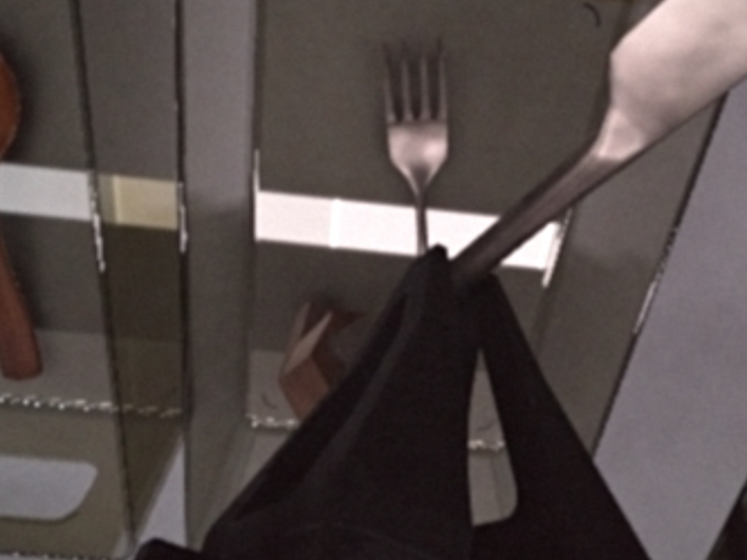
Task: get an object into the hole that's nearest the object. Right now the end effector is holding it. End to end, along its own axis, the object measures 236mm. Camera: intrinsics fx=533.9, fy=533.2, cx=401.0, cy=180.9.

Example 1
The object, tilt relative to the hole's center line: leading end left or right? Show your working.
Leading end at (349, 356)
50 mm back along its center line: (426, 292)
If it were straight, that would be at (409, 315)
The difference has a component of 18.5 px right
At about 3.27 px/mm, that's 18.5 / 3.27 = 5.7 mm
Its tail end leans asin(5.7 / 50) = 7° that way, so its leading end points left
Answer: Left
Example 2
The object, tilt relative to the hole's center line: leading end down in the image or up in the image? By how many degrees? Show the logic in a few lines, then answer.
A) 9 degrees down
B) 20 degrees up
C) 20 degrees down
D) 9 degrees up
Leading end at (349, 356)
50 mm back along its center line: (426, 292)
If it were straight, that would be at (409, 315)
The difference has a component of 26.3 px up in the image
At about 3.47 px/mm, that's 26.3 / 3.47 = 7.6 mm
Its tail end leans asin(7.6 / 50) = 9° that way, so its leading end points down in the image
Answer: A
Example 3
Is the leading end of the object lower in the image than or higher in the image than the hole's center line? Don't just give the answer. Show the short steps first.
Leading end at (349, 356), hole at (359, 355)
Gap along the axis ≈ 2.7 mm
Pushed straight in, it lands at (346, 358)
Its miss has a component of 4.7 px down in the image
Scale that way ≈ 2.91 px/mm
Offset = 4.7 / 2.91 = 1.6 mm
Answer: Lower
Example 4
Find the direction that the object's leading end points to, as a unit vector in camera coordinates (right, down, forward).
[-0.50, 0.58, 0.64]
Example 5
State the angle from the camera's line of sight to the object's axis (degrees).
33 degrees
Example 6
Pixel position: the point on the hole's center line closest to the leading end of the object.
(361, 353)
